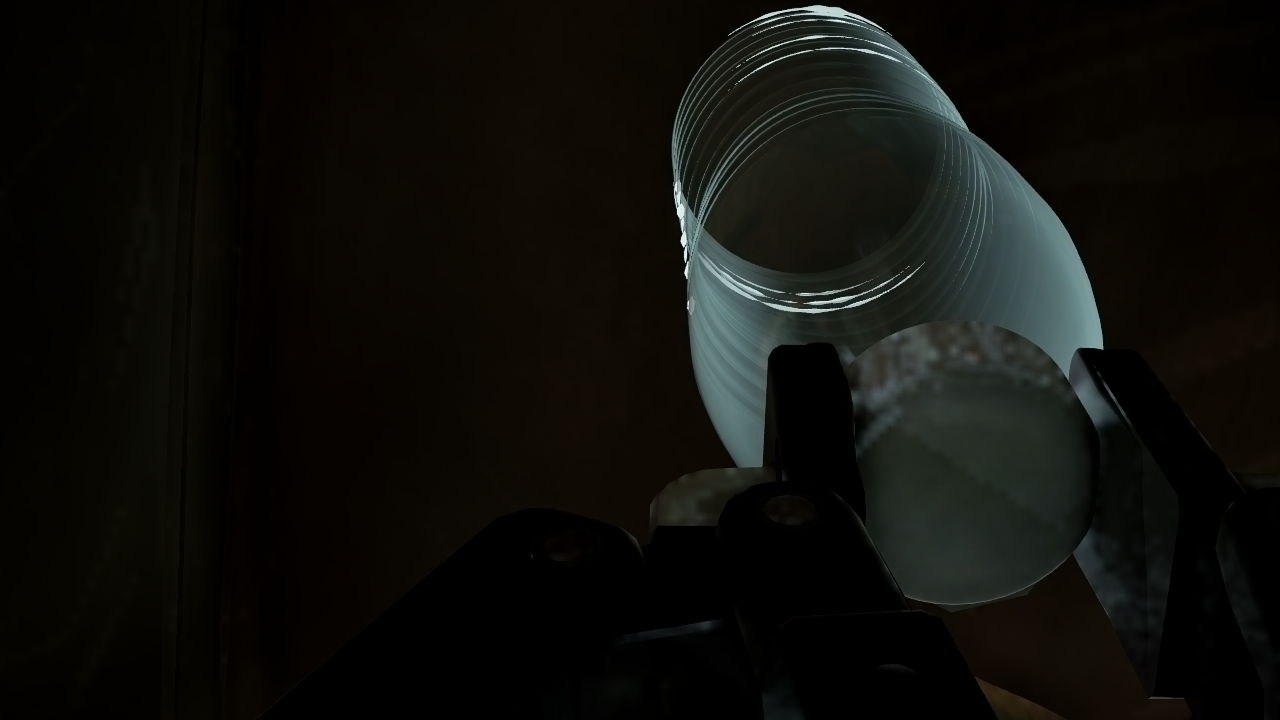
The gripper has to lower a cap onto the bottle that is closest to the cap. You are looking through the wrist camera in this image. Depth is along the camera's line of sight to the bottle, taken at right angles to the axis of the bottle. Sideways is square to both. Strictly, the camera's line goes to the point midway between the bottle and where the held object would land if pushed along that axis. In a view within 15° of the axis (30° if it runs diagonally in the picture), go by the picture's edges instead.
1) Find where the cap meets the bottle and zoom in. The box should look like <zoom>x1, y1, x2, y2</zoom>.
<zoom>600, 40, 1250, 690</zoom>
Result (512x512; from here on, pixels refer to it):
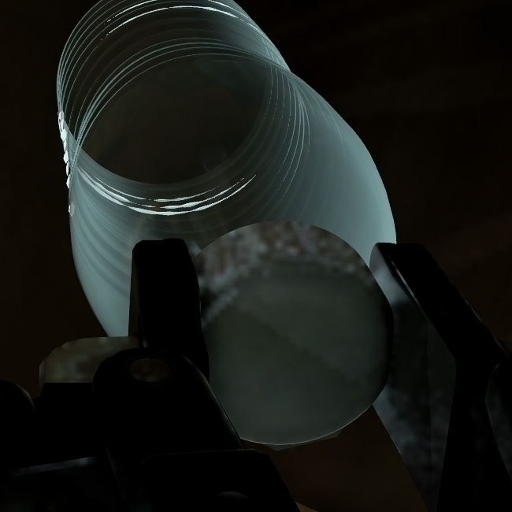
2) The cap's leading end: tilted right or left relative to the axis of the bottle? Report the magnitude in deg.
1 degree right
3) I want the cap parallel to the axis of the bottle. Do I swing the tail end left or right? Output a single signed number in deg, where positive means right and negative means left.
1
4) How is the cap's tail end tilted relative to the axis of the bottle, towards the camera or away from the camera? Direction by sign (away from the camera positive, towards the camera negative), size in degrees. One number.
1
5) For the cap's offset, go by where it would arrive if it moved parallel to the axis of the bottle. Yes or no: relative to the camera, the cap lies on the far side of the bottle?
No
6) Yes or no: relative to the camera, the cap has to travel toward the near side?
No
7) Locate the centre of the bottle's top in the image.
(293, 381)
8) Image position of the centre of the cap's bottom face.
(272, 315)
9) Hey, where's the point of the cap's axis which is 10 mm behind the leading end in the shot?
(285, 349)
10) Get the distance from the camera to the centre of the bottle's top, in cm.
18.4 cm
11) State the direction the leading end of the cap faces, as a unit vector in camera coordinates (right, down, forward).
[0.02, -0.40, 0.91]
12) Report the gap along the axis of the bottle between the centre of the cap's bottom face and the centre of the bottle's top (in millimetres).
7.1
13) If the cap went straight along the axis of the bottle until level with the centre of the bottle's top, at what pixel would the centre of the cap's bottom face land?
(263, 295)
